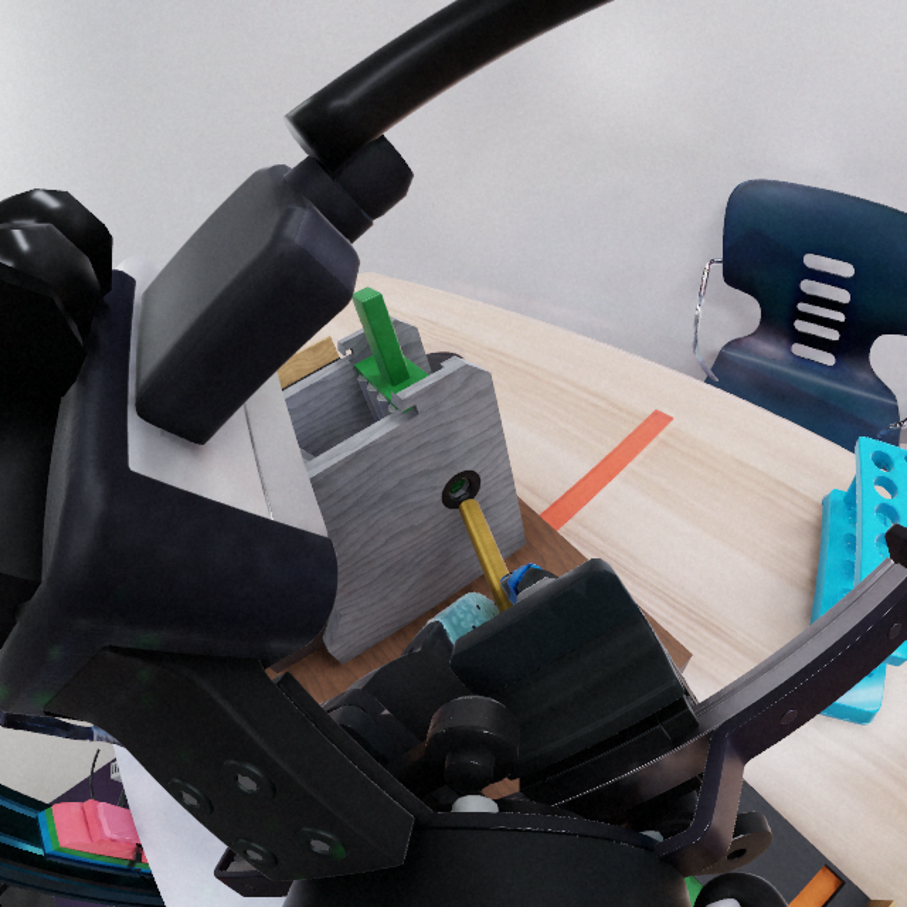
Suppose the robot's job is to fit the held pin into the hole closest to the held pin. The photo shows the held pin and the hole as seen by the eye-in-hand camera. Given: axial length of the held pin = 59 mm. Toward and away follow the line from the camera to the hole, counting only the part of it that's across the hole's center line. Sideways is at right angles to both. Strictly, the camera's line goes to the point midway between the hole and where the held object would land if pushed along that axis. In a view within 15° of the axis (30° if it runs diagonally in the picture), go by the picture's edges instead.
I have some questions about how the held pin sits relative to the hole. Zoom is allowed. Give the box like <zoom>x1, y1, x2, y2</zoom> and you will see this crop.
<zoom>420, 440, 570, 590</zoom>
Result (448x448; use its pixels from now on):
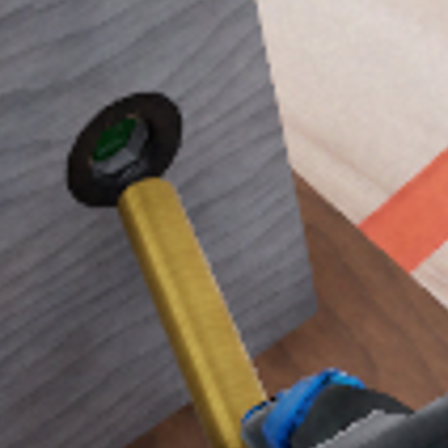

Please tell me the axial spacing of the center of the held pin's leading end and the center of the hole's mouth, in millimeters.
6 mm

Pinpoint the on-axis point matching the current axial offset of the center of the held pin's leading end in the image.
[148, 174]

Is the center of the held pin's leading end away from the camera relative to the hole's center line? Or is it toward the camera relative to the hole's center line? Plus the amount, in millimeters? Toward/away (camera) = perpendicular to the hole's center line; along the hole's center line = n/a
away, 3 mm

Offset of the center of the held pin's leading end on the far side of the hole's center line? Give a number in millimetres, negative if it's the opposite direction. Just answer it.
+3

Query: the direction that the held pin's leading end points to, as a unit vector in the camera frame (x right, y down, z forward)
[-0.27, -0.62, 0.74]

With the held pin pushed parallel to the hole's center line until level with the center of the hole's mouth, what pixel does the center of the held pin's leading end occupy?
[122, 173]

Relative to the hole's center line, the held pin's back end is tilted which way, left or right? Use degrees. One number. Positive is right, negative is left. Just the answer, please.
-15

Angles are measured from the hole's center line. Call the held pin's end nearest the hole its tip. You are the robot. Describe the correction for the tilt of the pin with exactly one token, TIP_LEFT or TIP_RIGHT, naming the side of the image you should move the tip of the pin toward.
TIP_LEFT

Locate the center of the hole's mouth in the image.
[125, 150]

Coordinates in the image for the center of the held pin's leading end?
[145, 198]

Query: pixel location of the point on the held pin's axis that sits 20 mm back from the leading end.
[193, 314]
